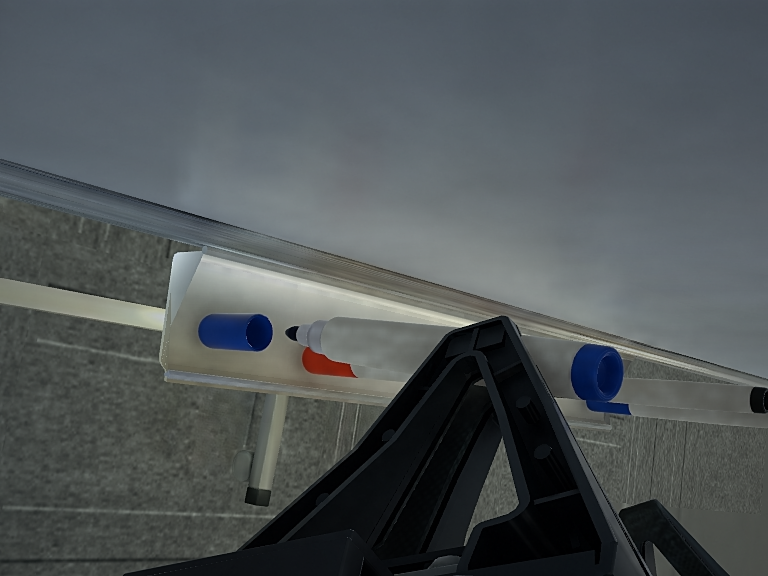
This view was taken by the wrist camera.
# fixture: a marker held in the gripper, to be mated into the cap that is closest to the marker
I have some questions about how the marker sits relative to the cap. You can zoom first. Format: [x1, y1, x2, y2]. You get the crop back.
[80, 150, 370, 440]
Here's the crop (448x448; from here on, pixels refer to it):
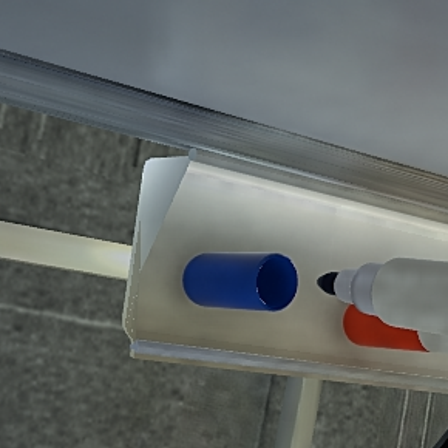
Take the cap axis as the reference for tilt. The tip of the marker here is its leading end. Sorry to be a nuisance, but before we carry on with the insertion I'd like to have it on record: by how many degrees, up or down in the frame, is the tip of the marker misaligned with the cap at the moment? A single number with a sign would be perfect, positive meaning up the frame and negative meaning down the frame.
+2.1°
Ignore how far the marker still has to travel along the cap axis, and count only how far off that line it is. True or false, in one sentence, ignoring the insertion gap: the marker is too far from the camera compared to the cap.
False, it is not too far from the camera.
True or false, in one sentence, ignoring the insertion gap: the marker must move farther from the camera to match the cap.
True, it must move farther from the camera.
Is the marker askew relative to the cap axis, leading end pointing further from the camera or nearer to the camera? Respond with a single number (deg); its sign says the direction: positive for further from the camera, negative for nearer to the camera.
5.2
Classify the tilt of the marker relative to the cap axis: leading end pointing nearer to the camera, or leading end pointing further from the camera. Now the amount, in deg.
further, 5.2°
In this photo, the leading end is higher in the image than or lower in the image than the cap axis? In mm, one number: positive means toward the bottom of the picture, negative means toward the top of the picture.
-0.6
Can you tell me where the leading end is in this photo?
(320,281)
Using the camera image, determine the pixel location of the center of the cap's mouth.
(276,282)
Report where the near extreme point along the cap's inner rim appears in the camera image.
(257,280)
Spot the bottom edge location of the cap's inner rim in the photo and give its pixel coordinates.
(274,306)
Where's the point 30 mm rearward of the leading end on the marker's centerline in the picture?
(439,297)
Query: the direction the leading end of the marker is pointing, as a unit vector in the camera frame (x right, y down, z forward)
[-0.68, -0.04, 0.74]
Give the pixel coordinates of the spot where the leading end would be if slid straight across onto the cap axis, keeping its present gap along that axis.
(362,288)
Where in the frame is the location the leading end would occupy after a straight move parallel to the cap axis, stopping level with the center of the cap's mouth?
(234,275)
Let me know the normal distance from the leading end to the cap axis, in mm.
9.9 mm
